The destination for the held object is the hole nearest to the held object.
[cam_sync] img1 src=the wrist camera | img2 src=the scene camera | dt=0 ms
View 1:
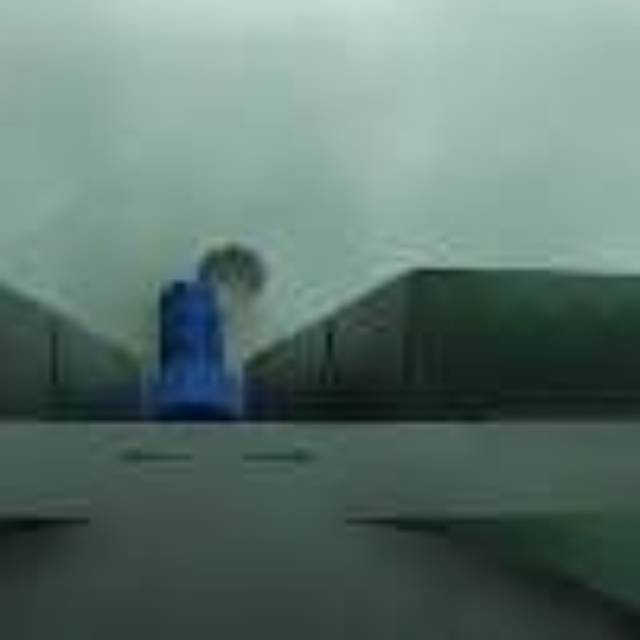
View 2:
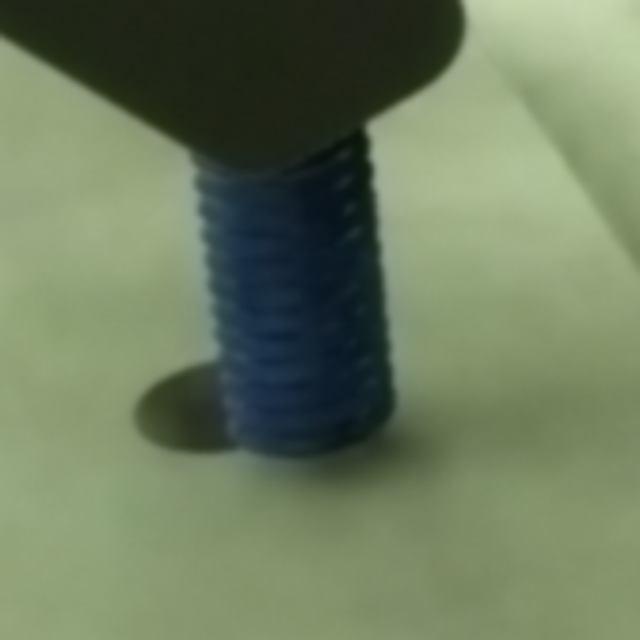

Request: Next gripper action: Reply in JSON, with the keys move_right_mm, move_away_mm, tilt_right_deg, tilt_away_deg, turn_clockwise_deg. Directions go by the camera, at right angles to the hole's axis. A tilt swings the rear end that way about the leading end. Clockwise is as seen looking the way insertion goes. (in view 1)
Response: {"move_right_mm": 5.8, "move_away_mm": -2.9, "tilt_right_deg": 0, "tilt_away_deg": -1, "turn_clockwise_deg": 0}
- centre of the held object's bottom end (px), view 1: (188, 305)
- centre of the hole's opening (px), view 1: (231, 277)
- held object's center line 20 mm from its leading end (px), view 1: (192, 401)
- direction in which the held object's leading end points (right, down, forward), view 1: [-0.09, -0.58, 0.81]
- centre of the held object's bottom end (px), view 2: (311, 416)
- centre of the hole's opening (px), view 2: (227, 402)
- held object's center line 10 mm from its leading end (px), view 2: (288, 222)
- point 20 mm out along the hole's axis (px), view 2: (167, 14)
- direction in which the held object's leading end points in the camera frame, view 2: [0.16, 0.80, 0.58]
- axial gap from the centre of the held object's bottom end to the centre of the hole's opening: 1.5 mm
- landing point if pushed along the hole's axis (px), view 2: (315, 444)
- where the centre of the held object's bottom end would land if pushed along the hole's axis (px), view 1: (188, 298)

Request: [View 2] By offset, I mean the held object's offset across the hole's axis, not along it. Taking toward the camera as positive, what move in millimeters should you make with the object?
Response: -5.2 mm

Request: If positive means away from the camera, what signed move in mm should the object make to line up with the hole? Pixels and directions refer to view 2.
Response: +5.2 mm
